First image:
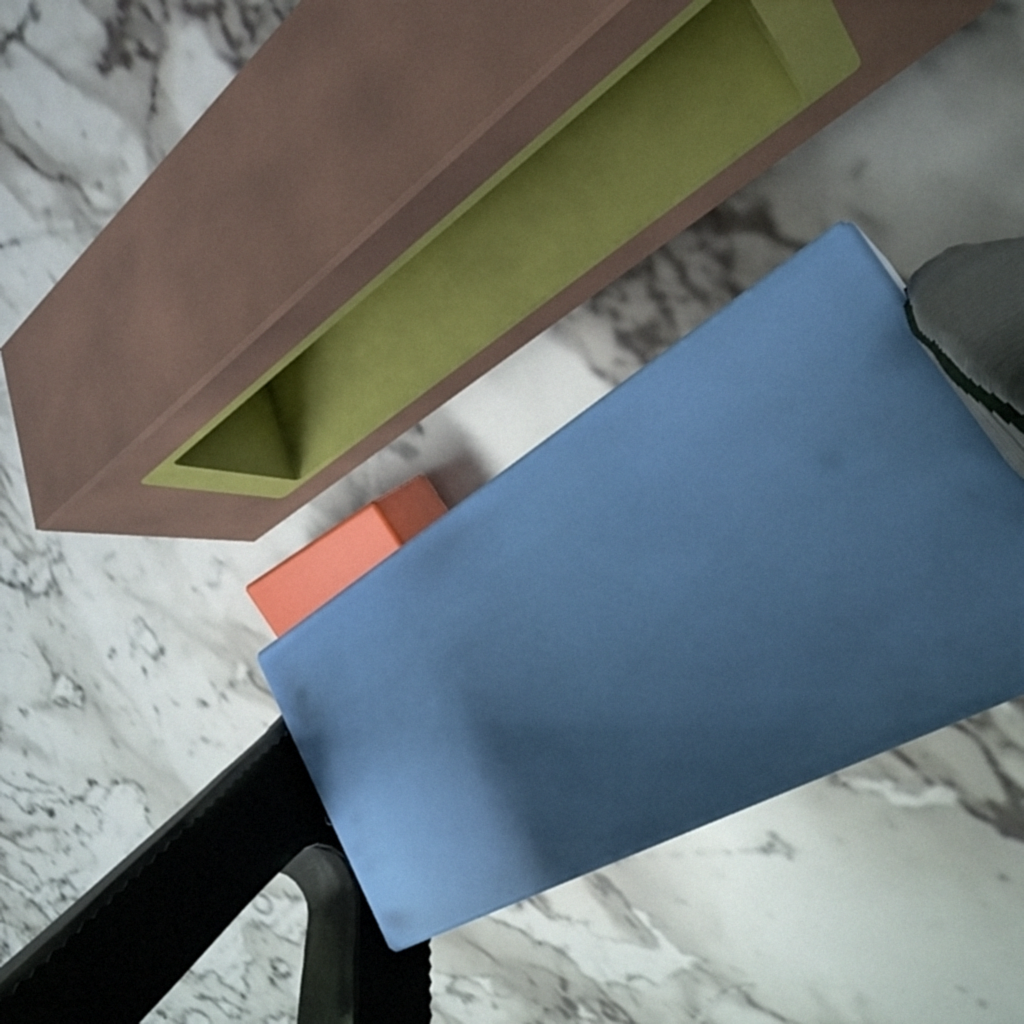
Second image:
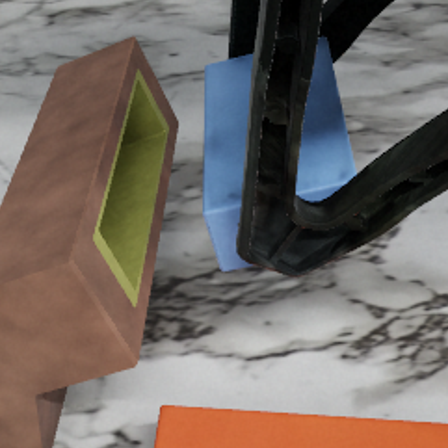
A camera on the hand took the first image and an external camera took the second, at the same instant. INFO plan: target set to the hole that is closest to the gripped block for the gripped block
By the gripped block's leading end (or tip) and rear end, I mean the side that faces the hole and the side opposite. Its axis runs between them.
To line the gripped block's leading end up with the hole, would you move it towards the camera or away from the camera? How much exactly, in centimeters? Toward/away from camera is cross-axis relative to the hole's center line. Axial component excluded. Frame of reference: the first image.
0.2 cm towards

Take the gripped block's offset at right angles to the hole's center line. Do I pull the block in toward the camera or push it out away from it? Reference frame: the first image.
Pull it in toward the camera, 2 mm.

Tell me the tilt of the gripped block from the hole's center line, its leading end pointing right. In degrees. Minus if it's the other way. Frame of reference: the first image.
-7.0

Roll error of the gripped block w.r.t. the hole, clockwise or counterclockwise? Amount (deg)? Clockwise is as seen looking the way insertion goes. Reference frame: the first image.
1.2 degrees counterclockwise

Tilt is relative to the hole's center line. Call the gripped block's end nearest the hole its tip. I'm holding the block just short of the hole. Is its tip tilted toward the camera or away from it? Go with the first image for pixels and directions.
Toward the camera.

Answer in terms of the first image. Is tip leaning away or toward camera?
toward
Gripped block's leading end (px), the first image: (531, 478)
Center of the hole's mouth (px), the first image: (456, 300)
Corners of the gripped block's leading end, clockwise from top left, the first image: (251, 655), (846, 212), (884, 254), (357, 625)
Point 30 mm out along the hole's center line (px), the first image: (586, 625)
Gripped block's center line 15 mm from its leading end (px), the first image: (622, 641)
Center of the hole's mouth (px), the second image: (136, 174)
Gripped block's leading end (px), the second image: (211, 158)
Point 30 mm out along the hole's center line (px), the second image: (267, 129)
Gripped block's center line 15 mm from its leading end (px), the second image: (282, 143)
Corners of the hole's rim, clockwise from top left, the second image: (137, 78), (165, 132), (135, 292), (98, 230)
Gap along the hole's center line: 1.7 cm
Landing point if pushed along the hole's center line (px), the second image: (140, 183)
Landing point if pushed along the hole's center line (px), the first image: (463, 310)
